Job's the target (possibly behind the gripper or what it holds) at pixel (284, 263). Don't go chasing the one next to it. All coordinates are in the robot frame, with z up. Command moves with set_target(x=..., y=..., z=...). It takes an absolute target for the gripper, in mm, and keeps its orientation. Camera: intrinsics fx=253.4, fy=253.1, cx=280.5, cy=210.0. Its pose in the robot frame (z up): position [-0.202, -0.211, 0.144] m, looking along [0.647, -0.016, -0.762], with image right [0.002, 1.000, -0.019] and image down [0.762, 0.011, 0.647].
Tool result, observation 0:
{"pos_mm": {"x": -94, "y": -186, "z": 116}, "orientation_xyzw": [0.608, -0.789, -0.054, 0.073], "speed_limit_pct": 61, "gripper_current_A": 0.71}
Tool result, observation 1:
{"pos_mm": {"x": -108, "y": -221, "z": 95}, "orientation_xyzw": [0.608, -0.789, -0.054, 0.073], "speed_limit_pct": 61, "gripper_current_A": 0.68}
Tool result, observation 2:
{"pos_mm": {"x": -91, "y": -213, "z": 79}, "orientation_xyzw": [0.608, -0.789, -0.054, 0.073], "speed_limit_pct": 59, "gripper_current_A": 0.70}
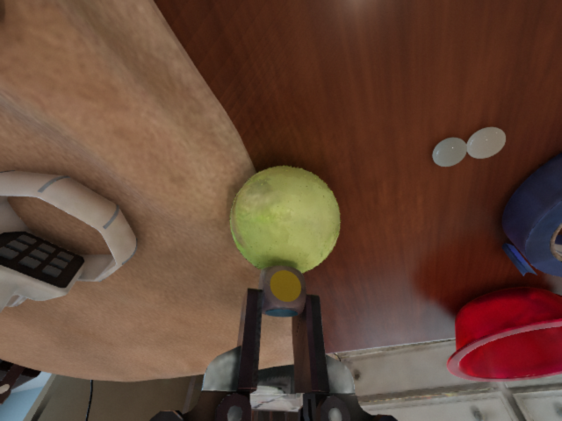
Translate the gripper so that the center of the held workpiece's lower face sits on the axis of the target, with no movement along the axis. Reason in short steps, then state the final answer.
Now at {"x": -91, "y": -213, "z": 79}
Move by {"x": -3, "y": 2, "z": 0}
x: -91 - 3 = -94
y: -213 + 2 = -211
z: 79 + 0 = 79
Answer: set_target(x=-94, y=-211, z=79)
